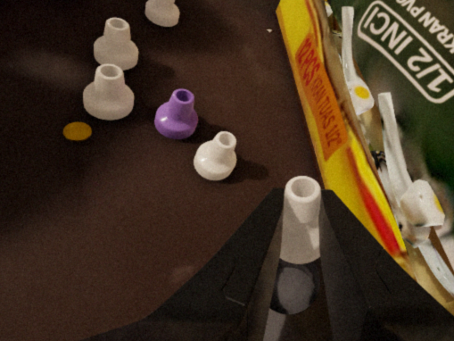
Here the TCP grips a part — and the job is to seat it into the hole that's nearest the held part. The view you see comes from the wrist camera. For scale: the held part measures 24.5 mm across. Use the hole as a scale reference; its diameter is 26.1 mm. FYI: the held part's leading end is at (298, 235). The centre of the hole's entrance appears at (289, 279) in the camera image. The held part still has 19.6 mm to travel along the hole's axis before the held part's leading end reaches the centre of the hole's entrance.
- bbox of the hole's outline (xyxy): [257, 249, 319, 314]
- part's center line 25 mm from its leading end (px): (302, 194)
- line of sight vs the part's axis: 33 deg
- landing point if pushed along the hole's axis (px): (296, 259)
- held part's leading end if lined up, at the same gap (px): (290, 255)
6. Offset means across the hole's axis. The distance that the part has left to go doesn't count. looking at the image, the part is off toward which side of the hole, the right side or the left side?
the right side
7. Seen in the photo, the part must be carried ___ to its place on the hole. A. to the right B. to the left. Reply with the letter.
B
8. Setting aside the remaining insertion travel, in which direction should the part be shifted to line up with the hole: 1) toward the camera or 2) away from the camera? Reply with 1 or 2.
1
